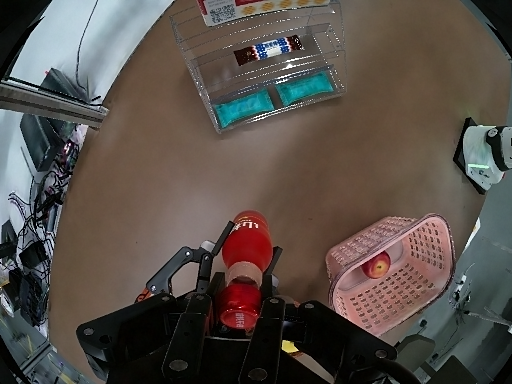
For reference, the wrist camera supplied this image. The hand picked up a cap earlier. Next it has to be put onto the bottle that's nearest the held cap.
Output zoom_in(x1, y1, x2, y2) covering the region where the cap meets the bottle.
zoom_in(200, 250, 300, 350)
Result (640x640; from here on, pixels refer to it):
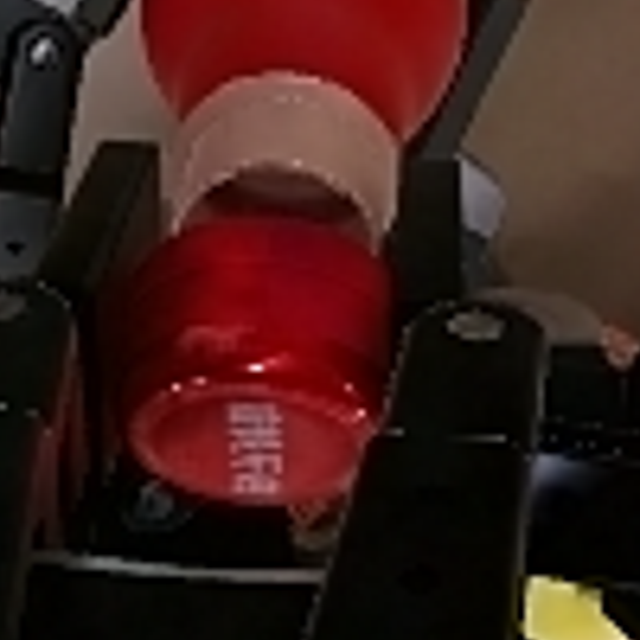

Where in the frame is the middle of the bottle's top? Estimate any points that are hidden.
x=275, y=255

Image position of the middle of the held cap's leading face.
x=267, y=296

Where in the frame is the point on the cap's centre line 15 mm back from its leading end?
x=258, y=414

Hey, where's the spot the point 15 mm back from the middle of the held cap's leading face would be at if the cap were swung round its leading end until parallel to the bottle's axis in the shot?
x=256, y=377

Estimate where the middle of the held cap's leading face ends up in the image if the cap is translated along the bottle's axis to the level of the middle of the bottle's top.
x=273, y=254

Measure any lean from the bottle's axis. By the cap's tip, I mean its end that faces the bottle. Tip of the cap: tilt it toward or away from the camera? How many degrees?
Away, 20.6°

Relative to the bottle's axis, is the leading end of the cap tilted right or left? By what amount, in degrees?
Left, 2.7 degrees

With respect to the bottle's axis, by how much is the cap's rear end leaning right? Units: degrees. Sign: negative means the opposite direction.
2.7
